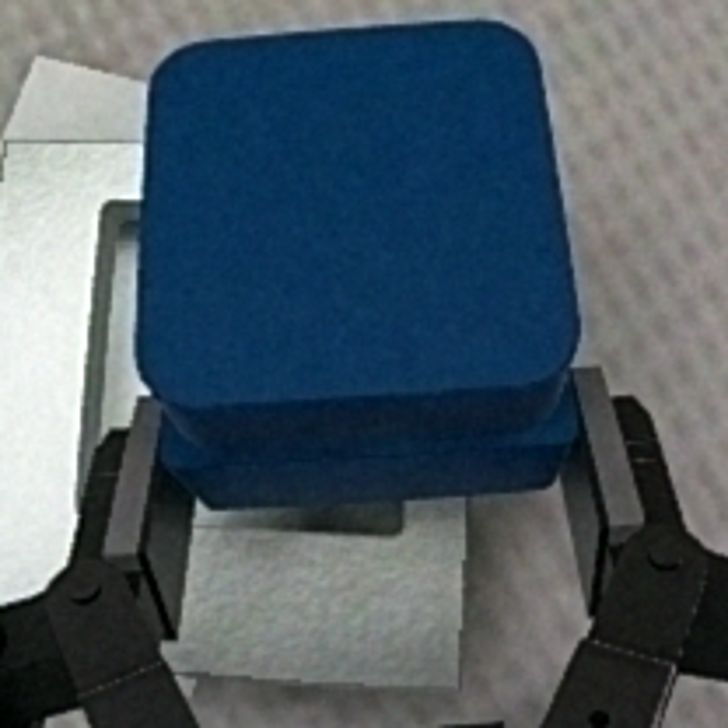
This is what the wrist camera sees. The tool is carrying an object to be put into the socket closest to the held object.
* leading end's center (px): (368, 335)
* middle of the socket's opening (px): (245, 364)
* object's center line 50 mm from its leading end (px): (350, 209)
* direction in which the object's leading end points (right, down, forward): [0.06, 0.42, 0.91]
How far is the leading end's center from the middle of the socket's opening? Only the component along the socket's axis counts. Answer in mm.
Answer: Can't tell exactly from nearly end-on: probably 15 to 38 mm. A side view would settle it.
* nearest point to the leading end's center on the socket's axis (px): (232, 352)
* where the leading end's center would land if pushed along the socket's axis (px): (369, 349)
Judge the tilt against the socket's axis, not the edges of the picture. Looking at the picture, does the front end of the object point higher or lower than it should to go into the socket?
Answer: lower
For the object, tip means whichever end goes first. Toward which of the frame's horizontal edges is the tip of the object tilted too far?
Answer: Toward the bottom edge
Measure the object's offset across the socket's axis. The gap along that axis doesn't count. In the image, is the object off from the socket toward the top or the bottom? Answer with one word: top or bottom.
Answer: top
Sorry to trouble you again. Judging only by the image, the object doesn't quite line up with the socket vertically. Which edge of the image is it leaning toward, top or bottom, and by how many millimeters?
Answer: Top, 3.1 mm
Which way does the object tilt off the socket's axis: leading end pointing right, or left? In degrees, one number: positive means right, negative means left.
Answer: 2
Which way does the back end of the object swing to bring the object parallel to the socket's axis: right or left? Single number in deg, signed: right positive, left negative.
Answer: 2
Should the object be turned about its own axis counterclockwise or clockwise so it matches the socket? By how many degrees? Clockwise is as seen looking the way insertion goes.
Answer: clockwise, 6 degrees
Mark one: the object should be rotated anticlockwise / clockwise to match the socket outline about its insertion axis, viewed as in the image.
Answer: clockwise
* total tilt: 13 degrees
